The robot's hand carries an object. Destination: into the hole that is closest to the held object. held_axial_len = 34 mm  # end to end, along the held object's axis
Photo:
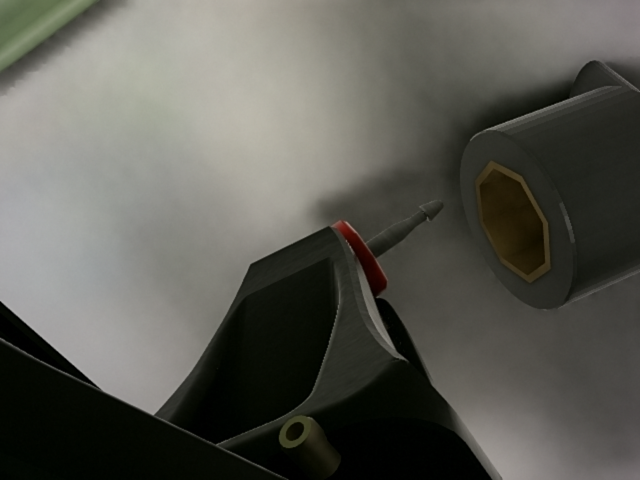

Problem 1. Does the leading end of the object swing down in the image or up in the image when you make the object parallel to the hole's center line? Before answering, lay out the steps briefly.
Leading end at [441, 202]
20 mm back along its center line: [365, 254]
If it were straight, that would be at [358, 235]
The difference has a component of 20.3 px down in the image
At about 4.74 px/mm, that's 20.3 / 4.74 = 4.3 mm
Its tail end leans asin(4.3 / 20) = 12° that way, so its leading end points up in the image
So: Down
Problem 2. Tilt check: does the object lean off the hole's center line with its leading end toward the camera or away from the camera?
Toward
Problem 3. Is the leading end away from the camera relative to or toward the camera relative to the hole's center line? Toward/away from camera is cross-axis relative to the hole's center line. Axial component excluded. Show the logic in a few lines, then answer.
Leading end at [441, 202], hole at [510, 222]
Gap along the axis ≈ 6.0 mm
Pushed straight in, it lands at [465, 193]
Its miss has a component of 30.6 px away from the camera
Scale that way ≈ 2.22 px/mm
Offset = 30.6 / 2.22 = 13.8 mm
So: Away
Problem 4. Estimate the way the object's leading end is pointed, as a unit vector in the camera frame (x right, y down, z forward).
[0.83, -0.56, 0.07]
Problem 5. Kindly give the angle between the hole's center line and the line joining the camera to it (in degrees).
62°
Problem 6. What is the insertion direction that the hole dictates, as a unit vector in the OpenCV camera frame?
[0.91, -0.35, 0.23]
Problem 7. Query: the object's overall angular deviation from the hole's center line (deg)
16°
